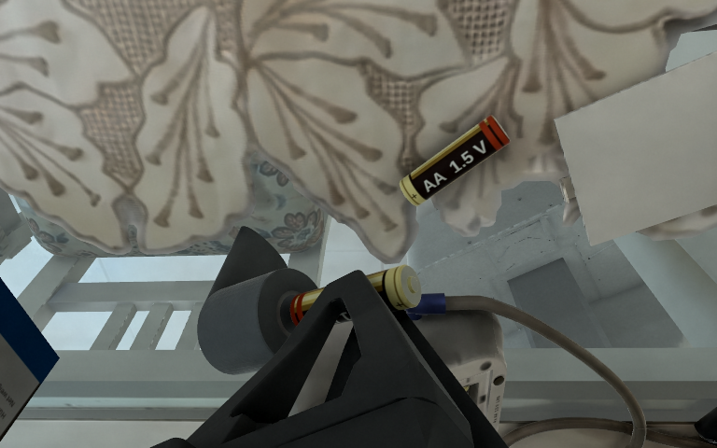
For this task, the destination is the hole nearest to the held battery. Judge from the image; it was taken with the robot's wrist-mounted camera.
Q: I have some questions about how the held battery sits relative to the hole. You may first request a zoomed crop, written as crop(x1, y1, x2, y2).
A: crop(260, 240, 420, 400)
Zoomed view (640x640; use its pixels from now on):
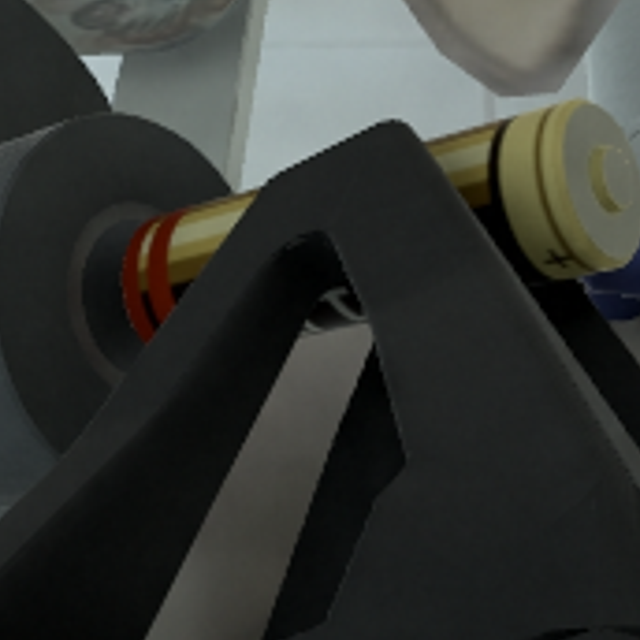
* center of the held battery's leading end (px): (168, 290)
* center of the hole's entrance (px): (142, 298)
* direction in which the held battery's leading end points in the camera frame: [-0.80, 0.29, 0.52]
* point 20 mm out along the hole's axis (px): (297, 260)
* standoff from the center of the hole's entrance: 1 mm
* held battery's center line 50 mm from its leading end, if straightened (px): (603, 180)
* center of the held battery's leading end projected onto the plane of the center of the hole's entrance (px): (157, 292)
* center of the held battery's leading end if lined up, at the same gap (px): (153, 296)

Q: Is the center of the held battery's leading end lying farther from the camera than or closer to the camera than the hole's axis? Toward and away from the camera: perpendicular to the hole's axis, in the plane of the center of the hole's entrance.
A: farther

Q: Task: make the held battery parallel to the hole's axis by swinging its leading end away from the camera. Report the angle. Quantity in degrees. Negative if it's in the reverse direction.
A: 3

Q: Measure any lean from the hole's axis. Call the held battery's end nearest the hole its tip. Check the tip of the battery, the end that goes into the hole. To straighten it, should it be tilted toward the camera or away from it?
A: Away from it
